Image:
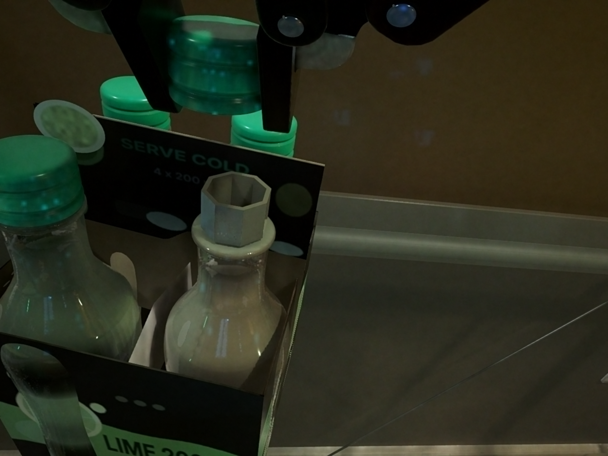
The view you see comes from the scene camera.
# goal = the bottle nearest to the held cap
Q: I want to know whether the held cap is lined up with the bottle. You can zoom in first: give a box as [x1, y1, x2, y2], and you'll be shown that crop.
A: [110, 0, 440, 330]
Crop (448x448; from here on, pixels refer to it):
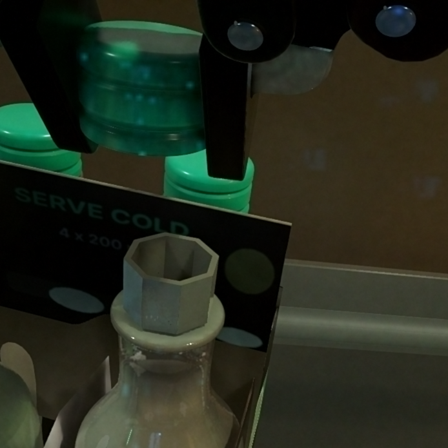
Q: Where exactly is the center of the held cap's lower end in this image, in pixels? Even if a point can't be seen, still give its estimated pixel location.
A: [150, 131]
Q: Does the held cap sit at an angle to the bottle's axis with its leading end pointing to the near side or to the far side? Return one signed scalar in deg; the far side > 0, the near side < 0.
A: -1
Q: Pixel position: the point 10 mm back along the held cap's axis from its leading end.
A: [151, 77]
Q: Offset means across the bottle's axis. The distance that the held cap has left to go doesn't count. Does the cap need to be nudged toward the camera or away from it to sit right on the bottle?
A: Toward it
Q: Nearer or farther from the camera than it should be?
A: farther
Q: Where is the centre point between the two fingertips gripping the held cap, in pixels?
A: [160, 127]
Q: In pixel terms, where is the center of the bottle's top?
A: [172, 257]
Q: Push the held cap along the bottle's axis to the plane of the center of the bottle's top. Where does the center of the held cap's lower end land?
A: [146, 248]
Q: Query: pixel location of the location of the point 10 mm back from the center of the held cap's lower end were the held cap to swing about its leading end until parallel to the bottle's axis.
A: [151, 77]
